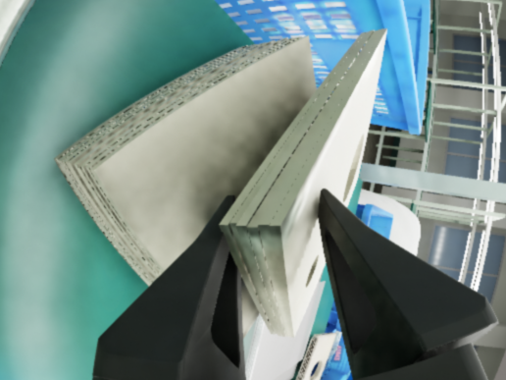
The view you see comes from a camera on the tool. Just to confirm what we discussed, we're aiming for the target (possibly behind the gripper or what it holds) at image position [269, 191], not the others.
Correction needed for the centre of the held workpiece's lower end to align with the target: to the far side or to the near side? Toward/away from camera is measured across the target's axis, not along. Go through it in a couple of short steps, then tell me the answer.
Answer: Leading end at (315, 189), target at (269, 191)
Gap along the axis ≈ 24.9 mm
Pushed straight on, it lands at (283, 182)
Its miss has a component of 11.8 px to the far side
Scale that way ≈ 0.76 px/mm
Offset = 11.8 / 0.76 = 15.5 mm
Answer: near side

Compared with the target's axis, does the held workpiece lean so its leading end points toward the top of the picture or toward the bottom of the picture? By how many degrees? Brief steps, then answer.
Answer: Leading end at (315, 189)
10 mm back along its center line: (329, 194)
If it were straight, that would be at (328, 192)
The difference has a component of 1.5 px toward the bottom of the picture
At about 1.52 px/mm, that's 1.5 / 1.52 = 1.0 mm
Its rear end leans asin(1.0 / 10) = 6° that way, so its leading end points toward the top of the picture
Answer: up, 6°

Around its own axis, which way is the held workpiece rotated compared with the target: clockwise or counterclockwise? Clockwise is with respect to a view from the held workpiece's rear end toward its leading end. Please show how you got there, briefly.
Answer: Across its leading end, its midline runs from (256, 306) to (349, 119)
Matched to the target, that would run from (254, 302) to (348, 125)
So it's rolled about 5° counterclockwise
Answer: counterclockwise

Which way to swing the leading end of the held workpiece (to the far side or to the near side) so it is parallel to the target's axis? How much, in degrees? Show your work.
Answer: If it were straight, the held workpiece would be seen about 66° from end-on
It's seen about 79° from end-on
Its rear end leans 79 - 66 = 13° to the far side, so its leading end points to the near side
Answer: far side, 13°
